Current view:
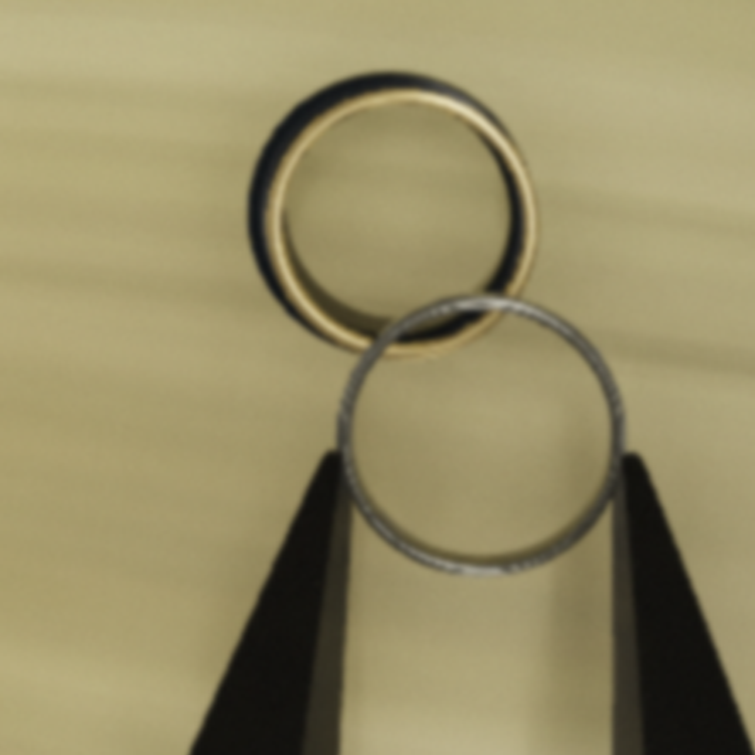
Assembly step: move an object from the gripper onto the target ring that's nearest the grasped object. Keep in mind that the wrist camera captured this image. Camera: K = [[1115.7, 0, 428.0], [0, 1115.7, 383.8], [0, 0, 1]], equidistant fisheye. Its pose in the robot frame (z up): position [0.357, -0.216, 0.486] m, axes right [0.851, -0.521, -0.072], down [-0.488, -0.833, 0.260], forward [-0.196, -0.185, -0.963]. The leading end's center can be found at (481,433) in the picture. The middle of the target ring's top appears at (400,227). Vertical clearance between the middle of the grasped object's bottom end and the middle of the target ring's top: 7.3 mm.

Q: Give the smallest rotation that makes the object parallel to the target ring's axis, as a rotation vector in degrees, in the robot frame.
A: [2, -2, 0]
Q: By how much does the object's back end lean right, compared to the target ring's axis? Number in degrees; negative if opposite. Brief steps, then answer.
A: Leading end at (481,433)
10 mm back along its center line: (479,472)
If it were straight, that would be at (477,479)
The difference has a component of 1.5 px right
At about 15.43 px/mm, that's 1.5 / 15.43 = 0.1 mm
Its back end leans asin(0.1 / 10) = 1° that way, so its leading end points left
=> 1
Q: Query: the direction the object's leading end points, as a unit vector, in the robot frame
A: [-0.04, -0.04, -1.00]
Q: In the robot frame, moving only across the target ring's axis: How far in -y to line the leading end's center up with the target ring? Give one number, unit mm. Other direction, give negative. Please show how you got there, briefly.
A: Move right ≈ -6.6 mm, along [0.85, -0.52, 0.00]
Move down in the image ≈ -14.2 mm, along [-0.52, -0.85, 0.00]
y: -6.6 × -0.52 + -14.2 × -0.85 = 15.5 mm
=> -15.5
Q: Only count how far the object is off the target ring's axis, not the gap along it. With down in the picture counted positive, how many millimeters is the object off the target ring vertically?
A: 14.2 mm
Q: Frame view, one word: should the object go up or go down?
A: up
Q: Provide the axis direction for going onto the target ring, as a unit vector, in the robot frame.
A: [0.00, 0.00, -1.00]
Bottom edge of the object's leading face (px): (479,566)
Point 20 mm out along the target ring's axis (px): (368,267)
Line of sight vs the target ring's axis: 9°
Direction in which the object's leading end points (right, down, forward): [0.06, -0.21, 0.98]
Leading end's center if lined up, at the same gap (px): (390,239)
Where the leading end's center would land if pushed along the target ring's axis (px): (484,405)
